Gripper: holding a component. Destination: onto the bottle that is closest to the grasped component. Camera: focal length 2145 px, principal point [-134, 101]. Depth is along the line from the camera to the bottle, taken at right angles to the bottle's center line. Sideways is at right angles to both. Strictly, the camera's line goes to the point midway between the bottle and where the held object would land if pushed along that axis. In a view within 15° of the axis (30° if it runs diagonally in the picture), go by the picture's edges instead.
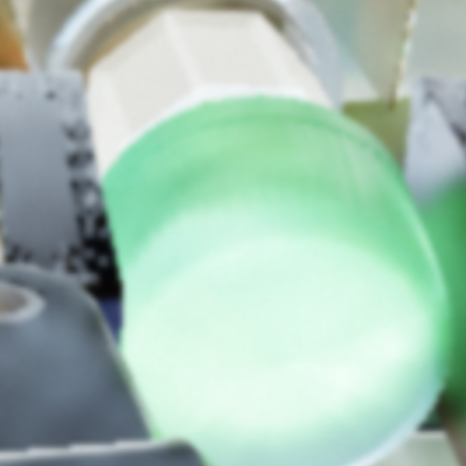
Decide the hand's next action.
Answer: Swing the component's rear end 6° to the right, pivoting on its leading end. Shift the component 2.4 mm nearer to the camera. Then slide it straight on.
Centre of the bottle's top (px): [232, 194]
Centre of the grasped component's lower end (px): [247, 236]
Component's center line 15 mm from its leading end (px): [275, 349]
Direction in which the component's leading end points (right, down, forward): [0.02, -0.49, 0.87]
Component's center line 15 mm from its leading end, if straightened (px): [296, 344]
